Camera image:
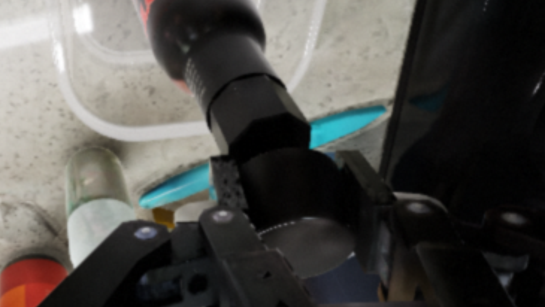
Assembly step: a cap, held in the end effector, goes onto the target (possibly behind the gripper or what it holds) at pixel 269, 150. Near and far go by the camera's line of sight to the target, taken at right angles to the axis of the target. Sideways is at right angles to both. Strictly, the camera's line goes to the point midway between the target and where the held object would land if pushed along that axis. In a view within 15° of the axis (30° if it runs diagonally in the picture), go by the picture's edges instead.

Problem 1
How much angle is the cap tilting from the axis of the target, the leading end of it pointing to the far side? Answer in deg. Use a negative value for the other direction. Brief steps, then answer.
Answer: If it were straight, the cap would be seen about 49° from end-on
It's seen about 51° from end-on
Its back end leans 51 - 49 = 2° to the far side, so its leading end points to the near side
=> -2

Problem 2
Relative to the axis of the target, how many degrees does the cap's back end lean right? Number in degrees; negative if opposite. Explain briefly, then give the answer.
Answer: Leading end at (282, 184)
20 mm back along its center line: (293, 236)
If it were straight, that would be at (308, 230)
The difference has a component of 15.7 px left
At about 3.52 px/mm, that's 15.7 / 3.52 = 4.5 mm
Its back end leans asin(4.5 / 20) = 13° that way, so its leading end points right
=> -13

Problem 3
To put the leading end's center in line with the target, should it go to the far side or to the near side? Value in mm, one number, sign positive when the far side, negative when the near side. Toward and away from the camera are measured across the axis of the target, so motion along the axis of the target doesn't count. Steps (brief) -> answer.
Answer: Leading end at (282, 184), target at (269, 150)
Gap along the axis ≈ 9.5 mm
Pushed straight on, it lands at (272, 164)
Its miss has a component of 14.1 px to the far side
Scale that way ≈ 2.16 px/mm
Offset = 14.1 / 2.16 = 6.5 mm
=> -6.5

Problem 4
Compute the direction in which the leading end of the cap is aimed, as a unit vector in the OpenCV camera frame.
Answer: [-0.02, -0.77, 0.64]

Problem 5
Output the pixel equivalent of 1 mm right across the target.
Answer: 3.2
